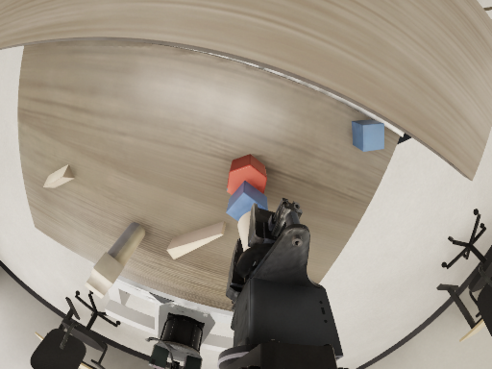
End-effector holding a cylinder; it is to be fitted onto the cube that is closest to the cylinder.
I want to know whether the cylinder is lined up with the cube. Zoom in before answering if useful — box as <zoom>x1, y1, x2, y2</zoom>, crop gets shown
<zoom>190, 140, 310, 260</zoom>
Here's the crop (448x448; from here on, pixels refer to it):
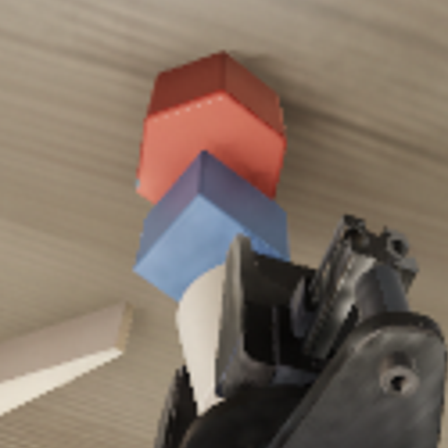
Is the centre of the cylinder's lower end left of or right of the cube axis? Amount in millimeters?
Right, 7.3 mm
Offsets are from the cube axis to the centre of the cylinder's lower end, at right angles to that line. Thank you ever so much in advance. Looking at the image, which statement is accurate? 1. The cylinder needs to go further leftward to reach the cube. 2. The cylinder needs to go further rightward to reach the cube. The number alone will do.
1
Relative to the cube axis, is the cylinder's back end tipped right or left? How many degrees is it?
Right, 13°
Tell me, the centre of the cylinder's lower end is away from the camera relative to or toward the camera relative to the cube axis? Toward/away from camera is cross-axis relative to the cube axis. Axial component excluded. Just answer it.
Toward
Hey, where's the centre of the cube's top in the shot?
[212, 268]
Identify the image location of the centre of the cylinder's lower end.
[242, 313]
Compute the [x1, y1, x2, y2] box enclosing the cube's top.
[129, 193, 296, 336]
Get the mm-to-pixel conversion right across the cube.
4.0
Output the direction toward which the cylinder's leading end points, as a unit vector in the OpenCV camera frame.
[-0.19, -0.48, 0.86]
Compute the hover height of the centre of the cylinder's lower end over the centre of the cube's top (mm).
24.4 mm
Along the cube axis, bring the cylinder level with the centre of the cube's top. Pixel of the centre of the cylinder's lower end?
[242, 256]
